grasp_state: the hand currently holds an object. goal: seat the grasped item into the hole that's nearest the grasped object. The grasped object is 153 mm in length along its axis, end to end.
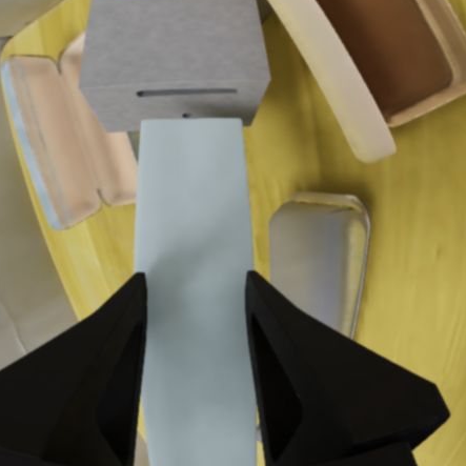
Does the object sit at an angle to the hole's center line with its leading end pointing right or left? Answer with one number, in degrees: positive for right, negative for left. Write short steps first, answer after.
Leading end at (192, 119)
50 mm back along its center line: (195, 241)
If it were straight, that would be at (198, 242)
The difference has a component of 2.8 px left
At about 2.71 px/mm, that's 2.8 / 2.71 = 1.0 mm
Its rear end leans asin(1.0 / 50) = 1° that way, so its leading end points right
=> 1
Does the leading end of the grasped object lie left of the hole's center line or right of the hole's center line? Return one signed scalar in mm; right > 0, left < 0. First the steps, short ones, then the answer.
Leading end at (192, 119), hole at (187, 91)
Gap along the axis ≈ 13.3 mm
Pushed straight in, it lands at (190, 91)
Its miss has a component of 3.5 px right
Scale that way ≈ 2.34 px/mm
Offset = 3.5 / 2.34 = 1.5 mm
=> 1.5
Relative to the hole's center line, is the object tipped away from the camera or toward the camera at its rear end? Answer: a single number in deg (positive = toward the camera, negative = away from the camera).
5
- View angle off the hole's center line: 61°
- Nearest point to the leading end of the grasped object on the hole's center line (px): (188, 119)
